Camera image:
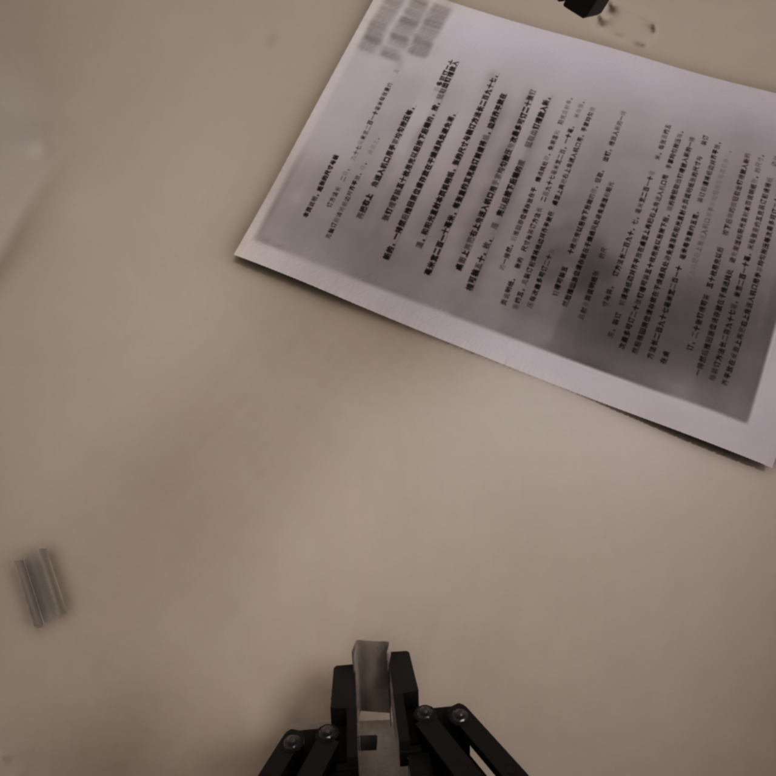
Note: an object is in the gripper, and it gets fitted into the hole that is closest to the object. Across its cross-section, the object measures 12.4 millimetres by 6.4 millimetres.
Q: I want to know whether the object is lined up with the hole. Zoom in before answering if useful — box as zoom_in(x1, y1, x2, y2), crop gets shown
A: zoom_in(280, 606, 450, 776)
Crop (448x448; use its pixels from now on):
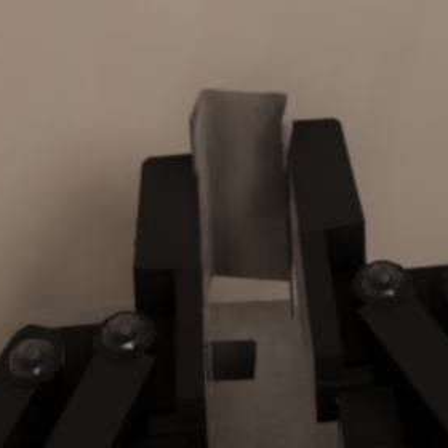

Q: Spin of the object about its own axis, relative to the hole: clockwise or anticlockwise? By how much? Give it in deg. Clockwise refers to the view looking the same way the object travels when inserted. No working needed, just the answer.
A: 7.3° clockwise

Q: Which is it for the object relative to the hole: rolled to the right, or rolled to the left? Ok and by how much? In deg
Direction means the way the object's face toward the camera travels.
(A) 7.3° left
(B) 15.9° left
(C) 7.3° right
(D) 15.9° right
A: A

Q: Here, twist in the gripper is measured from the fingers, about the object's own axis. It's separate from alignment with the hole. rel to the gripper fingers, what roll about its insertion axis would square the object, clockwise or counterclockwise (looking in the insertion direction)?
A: counterclockwise

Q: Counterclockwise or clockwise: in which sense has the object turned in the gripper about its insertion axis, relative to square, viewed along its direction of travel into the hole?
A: Clockwise

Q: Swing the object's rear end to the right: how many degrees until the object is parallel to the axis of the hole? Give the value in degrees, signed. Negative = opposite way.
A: -0.3

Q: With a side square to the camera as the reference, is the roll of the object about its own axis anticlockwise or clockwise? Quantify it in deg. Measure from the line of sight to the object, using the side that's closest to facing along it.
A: 12.3° clockwise

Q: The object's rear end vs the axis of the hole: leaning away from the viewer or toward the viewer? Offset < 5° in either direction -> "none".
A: Toward

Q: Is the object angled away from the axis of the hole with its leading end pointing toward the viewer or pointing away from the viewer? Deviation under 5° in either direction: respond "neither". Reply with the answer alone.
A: Away

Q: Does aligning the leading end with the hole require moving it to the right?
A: No

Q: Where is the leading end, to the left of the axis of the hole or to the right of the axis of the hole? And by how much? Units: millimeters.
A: 6.7 mm right
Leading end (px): (251, 295)
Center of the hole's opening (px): (205, 361)
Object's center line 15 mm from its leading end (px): (246, 193)
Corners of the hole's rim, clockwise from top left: (158, 343), (257, 339), (254, 379), (152, 383)
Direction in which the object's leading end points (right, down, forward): [0.05, 0.99, 0.15]
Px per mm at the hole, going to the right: 7.6
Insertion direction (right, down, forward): [0.06, 1.00, 0.04]
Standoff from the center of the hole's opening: 8.1 mm
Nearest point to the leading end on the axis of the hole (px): (201, 301)
